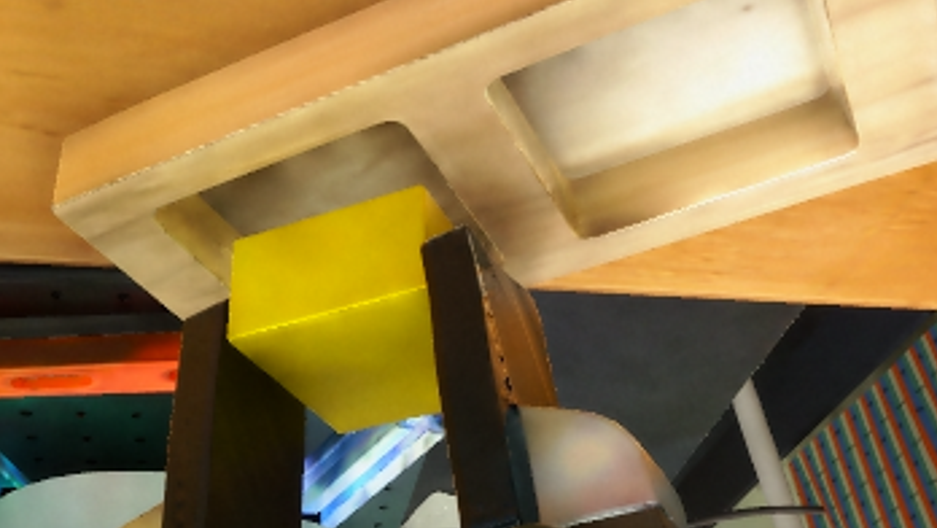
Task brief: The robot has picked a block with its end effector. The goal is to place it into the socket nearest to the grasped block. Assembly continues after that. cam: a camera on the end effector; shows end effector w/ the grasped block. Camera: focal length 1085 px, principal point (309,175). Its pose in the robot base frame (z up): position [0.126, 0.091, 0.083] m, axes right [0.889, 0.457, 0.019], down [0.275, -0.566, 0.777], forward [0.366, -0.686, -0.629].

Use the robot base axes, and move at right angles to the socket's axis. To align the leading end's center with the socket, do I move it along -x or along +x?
-x
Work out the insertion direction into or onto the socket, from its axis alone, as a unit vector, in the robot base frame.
[0.00, 0.00, -1.00]
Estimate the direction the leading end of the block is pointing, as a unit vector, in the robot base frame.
[0.01, 0.03, -1.00]
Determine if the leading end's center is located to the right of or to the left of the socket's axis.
Right
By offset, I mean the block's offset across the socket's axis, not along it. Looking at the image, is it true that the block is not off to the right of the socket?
No
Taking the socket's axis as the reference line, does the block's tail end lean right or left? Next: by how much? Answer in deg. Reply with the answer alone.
Left, 1°
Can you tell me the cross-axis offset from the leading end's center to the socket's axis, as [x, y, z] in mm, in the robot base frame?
[-4.9, -3.4, 0.0]
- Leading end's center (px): (376,270)
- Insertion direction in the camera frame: [-0.02, -0.78, 0.63]
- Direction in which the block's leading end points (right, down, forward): [0.00, -0.79, 0.61]
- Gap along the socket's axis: 6.1 mm
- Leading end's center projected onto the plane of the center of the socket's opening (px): (374,235)
